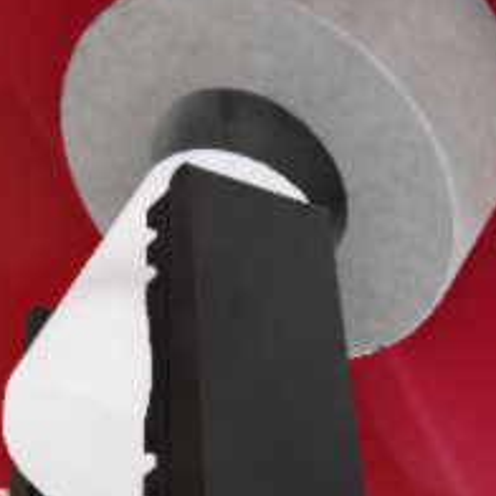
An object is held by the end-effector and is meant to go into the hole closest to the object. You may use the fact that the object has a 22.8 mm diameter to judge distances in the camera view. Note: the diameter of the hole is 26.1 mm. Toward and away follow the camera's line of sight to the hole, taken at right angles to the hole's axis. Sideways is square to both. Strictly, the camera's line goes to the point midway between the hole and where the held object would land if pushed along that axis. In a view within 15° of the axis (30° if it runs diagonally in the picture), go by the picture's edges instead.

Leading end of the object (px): (233, 236)
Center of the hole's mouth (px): (246, 186)
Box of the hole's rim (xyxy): [151, 88, 347, 278]
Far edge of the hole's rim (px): (197, 245)
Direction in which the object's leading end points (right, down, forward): [0.35, -0.60, 0.72]
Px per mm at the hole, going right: 8.6
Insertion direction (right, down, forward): [0.43, -0.53, 0.73]
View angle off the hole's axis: 44 degrees

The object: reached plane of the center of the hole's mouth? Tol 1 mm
No
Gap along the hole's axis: 12.9 mm
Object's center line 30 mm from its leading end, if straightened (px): (78, 422)
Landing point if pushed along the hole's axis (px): (285, 173)

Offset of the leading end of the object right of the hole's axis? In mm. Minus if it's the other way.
2.5

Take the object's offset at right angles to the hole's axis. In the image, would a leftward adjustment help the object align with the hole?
Yes

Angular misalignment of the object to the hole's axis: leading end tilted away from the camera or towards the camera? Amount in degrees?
Towards, 1 degree

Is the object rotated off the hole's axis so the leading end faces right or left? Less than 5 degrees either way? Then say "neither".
Left

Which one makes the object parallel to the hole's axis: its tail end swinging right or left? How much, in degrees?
Left, 6 degrees

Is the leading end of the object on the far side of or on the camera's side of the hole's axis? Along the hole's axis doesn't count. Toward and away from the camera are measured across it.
Camera's side

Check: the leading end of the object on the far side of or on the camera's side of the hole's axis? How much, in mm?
Camera's side, 5.6 mm
